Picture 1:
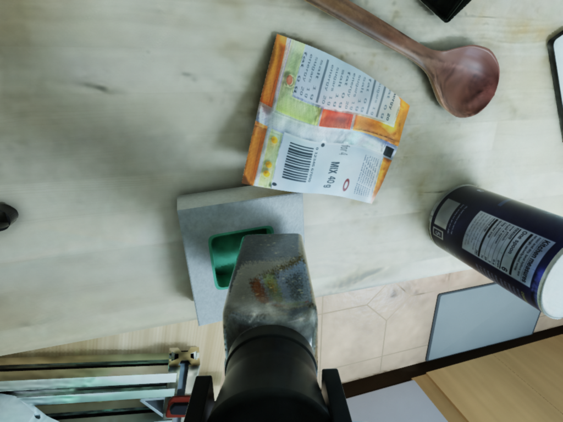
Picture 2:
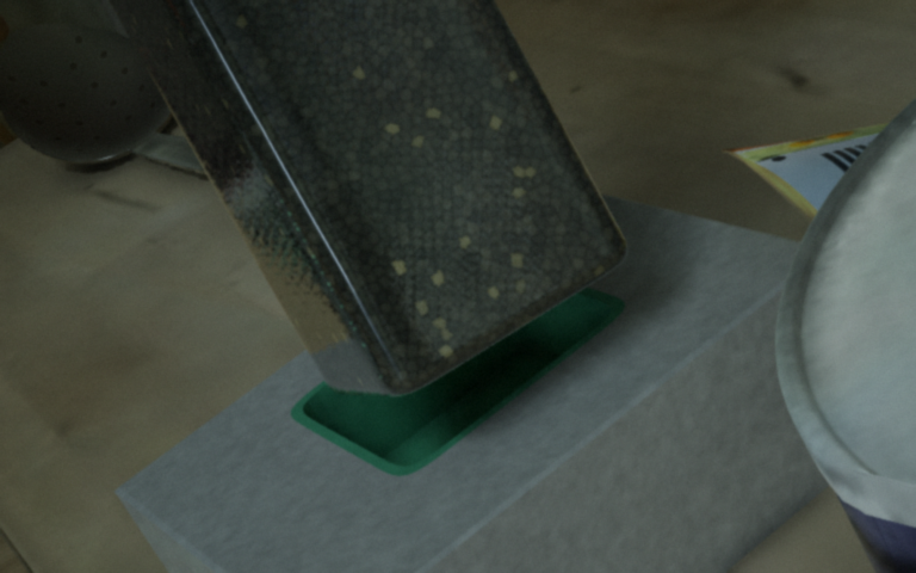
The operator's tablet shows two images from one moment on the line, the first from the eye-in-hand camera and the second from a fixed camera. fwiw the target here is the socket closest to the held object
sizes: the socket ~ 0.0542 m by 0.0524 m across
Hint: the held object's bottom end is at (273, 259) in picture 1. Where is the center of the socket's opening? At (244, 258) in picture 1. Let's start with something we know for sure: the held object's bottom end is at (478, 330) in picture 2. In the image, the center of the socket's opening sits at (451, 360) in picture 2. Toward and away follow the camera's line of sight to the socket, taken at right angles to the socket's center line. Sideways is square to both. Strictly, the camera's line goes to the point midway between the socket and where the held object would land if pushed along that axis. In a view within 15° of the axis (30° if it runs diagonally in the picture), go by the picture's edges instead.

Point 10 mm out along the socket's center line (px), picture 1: (246, 263)
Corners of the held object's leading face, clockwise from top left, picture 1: (242, 234), (302, 232), (302, 284), (245, 286)
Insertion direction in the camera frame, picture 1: [-0.28, -0.34, 0.90]
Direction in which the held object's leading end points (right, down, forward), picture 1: [-0.01, -0.29, 0.96]
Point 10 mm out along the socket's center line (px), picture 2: (428, 319)
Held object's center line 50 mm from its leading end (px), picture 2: (345, 93)
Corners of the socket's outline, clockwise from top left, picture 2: (293, 409), (488, 264), (622, 307), (408, 473)
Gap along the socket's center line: 13 mm
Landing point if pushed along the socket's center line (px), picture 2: (509, 384)
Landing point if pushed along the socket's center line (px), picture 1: (269, 253)

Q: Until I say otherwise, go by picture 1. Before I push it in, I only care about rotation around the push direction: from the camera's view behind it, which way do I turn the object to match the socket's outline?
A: Counterclockwise

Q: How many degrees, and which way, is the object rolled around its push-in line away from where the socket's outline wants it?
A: 2° clockwise.

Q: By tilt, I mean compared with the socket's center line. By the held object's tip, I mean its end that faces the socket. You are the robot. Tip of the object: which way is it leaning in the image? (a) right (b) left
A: a

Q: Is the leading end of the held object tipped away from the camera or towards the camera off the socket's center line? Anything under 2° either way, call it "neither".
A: Away

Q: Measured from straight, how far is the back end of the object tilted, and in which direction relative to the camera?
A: 10°, toward the camera

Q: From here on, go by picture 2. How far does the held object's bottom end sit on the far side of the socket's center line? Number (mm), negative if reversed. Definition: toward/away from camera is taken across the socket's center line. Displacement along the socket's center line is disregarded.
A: -23
